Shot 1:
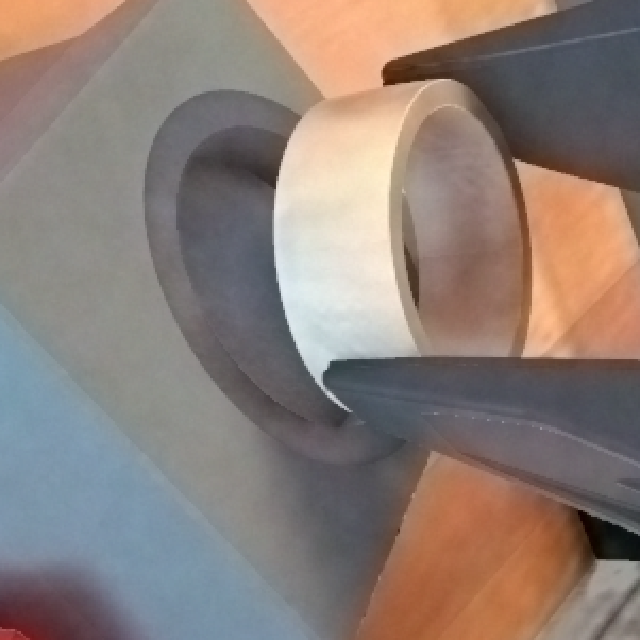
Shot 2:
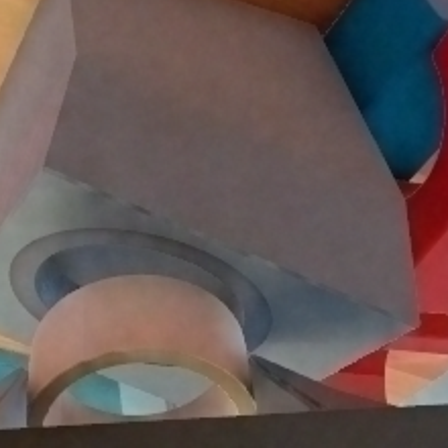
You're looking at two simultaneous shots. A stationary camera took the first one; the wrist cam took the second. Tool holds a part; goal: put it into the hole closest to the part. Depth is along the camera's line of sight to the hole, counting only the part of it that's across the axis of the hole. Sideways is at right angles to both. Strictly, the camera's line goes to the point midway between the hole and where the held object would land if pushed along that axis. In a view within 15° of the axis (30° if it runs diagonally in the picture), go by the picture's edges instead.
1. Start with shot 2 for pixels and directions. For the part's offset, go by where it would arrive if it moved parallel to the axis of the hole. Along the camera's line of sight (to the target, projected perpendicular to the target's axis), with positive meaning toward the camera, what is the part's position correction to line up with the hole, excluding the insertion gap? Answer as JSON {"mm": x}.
{"mm": -1}
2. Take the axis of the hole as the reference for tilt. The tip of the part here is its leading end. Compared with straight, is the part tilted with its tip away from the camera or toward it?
It's tilted with its tip away from the camera.
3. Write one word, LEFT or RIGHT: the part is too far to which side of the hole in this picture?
RIGHT
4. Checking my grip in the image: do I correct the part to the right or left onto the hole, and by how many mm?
Left, 2 mm
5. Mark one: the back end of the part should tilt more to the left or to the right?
left
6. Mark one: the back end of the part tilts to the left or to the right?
right
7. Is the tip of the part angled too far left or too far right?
Too far left
